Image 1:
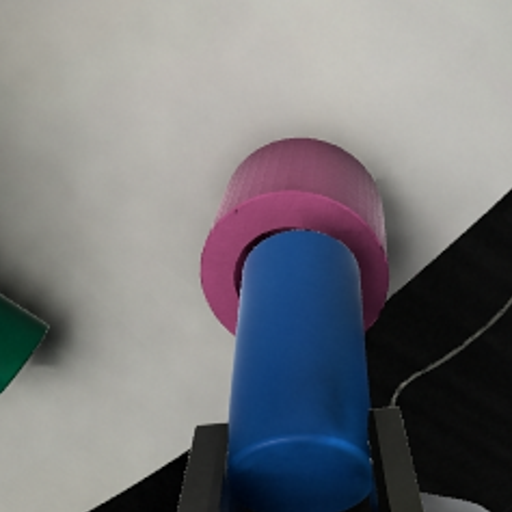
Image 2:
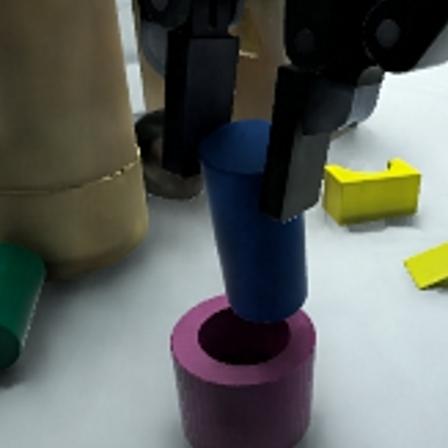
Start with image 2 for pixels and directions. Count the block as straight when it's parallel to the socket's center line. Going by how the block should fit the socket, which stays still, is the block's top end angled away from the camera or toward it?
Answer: The top end is angled 10.5 degrees toward the camera.
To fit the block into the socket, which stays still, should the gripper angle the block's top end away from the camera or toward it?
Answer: Angle the top end 10.5 degrees away from the camera.
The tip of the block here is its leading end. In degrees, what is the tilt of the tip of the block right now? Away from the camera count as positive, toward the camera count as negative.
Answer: +10.5°
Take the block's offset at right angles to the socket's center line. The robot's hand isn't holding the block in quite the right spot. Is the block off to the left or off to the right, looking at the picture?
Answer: It's off to the right.
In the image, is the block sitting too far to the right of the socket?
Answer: Yes
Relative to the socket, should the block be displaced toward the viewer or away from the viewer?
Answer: Toward the viewer
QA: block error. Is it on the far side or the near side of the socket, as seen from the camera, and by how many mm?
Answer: Far side, 5.7 mm
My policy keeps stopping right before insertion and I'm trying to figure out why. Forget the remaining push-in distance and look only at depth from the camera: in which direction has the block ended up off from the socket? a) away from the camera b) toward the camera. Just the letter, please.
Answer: a
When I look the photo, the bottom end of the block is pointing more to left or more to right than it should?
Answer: right
